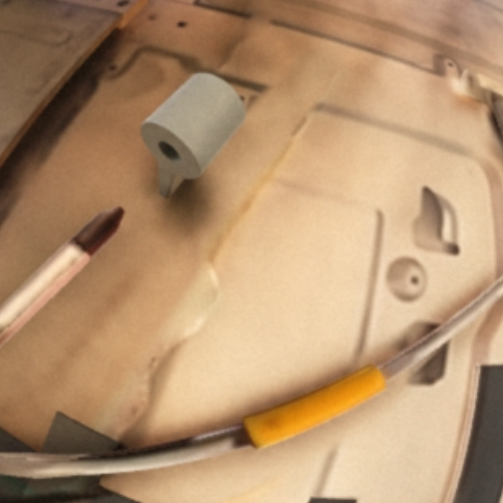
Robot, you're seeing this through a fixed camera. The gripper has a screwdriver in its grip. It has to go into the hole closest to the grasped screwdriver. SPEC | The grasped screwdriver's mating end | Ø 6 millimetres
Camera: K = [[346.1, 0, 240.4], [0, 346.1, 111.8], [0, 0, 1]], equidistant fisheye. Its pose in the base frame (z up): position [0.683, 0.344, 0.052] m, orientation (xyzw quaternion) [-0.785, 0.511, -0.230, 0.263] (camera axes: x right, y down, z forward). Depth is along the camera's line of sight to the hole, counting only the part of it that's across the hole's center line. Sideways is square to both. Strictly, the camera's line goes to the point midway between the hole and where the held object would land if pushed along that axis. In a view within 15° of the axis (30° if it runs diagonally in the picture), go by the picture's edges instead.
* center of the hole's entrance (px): (169, 152)
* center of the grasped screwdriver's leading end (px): (121, 209)
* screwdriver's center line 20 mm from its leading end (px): (58, 270)
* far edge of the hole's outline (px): (165, 156)
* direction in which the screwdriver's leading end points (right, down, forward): [0.49, -0.49, 0.72]
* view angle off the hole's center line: 66 deg
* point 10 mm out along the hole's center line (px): (141, 182)
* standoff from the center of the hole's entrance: 17.4 mm
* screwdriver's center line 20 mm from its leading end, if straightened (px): (63, 276)
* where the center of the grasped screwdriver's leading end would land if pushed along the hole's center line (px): (168, 157)
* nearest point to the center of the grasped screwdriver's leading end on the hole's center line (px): (120, 205)
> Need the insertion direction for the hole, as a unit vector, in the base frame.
[0.99, -0.16, 0.00]
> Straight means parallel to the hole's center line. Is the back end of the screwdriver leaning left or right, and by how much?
Left, 4°
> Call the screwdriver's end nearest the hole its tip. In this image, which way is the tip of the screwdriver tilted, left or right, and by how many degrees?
Right, 4 degrees
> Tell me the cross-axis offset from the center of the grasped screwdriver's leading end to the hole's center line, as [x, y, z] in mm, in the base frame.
[-0.1, -0.4, 2.5]
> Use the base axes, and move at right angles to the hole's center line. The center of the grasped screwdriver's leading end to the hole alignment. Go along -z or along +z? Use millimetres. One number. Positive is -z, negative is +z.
-2.5
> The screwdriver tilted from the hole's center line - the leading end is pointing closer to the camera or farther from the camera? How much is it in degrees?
9 deg farther
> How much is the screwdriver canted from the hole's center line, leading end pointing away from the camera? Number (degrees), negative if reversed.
9
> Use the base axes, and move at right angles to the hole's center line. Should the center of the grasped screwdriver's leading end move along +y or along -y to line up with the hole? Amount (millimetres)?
0.4 mm -y
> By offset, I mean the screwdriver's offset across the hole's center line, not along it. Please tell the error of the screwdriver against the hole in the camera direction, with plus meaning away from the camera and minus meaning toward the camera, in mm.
+2.4 mm
